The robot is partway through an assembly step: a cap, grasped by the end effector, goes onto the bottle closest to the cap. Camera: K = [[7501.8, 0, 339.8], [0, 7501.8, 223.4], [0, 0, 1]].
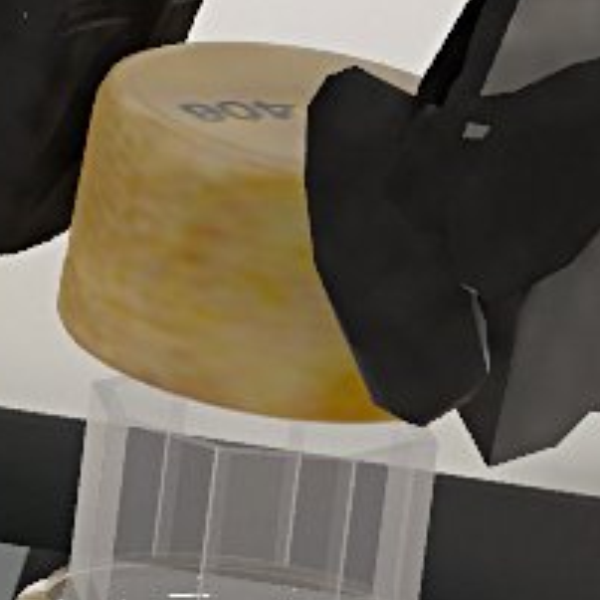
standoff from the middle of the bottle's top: 3.2 mm

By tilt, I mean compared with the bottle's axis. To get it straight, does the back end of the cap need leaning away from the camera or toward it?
Away from the camera
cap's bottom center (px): (269, 345)
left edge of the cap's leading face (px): (55, 308)
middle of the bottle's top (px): (263, 410)
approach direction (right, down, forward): [-0.13, 0.96, 0.23]
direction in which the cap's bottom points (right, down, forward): [-0.17, 0.93, 0.32]
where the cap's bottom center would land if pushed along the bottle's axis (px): (263, 391)

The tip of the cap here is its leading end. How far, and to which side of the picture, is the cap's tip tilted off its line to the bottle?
2° to the left

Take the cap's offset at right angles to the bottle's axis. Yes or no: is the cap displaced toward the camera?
No
